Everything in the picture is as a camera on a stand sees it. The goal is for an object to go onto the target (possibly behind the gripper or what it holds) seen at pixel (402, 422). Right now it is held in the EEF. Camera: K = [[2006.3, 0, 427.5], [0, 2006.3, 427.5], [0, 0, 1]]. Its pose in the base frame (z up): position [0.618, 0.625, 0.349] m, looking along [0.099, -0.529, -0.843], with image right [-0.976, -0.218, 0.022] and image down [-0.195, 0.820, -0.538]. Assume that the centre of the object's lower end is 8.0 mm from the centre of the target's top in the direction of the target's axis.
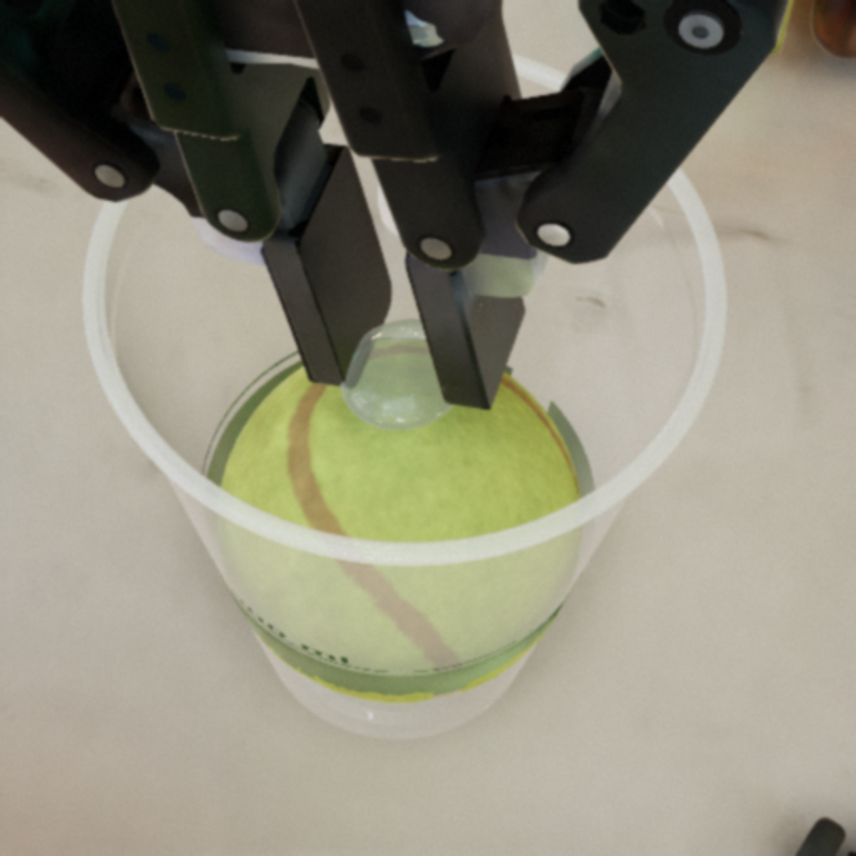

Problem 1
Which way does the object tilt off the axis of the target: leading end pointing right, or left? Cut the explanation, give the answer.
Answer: Right

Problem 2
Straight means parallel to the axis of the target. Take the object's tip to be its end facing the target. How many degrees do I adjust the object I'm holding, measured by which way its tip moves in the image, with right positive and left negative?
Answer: -12°

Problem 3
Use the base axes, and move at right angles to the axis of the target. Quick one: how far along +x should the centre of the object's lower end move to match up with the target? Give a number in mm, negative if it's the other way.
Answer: 0.3

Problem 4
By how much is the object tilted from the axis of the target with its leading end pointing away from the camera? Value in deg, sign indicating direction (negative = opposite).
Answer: -3

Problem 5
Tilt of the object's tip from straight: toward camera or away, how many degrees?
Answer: Toward, 3°

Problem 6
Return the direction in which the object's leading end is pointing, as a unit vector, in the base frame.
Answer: [-0.21, 0.01, -0.98]

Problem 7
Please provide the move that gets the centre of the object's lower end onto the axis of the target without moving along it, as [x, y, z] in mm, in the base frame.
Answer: [0.3, 2.2, 0.0]

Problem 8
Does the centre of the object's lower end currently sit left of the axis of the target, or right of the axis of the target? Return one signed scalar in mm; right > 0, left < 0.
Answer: 0.7

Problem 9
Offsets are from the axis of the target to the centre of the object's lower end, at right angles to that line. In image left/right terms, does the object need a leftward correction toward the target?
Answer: Yes

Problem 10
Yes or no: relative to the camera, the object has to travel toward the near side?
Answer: Yes

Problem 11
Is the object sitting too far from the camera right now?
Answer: Yes

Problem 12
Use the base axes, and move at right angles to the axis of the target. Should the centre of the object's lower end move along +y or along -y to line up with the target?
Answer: +y
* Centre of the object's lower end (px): (407, 384)
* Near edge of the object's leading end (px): (405, 435)
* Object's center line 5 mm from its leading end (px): (401, 366)
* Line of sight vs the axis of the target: 33°
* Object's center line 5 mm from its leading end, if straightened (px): (408, 367)
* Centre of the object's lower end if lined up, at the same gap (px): (402, 395)
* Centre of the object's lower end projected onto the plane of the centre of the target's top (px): (407, 412)
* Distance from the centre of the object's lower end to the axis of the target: 2.2 mm
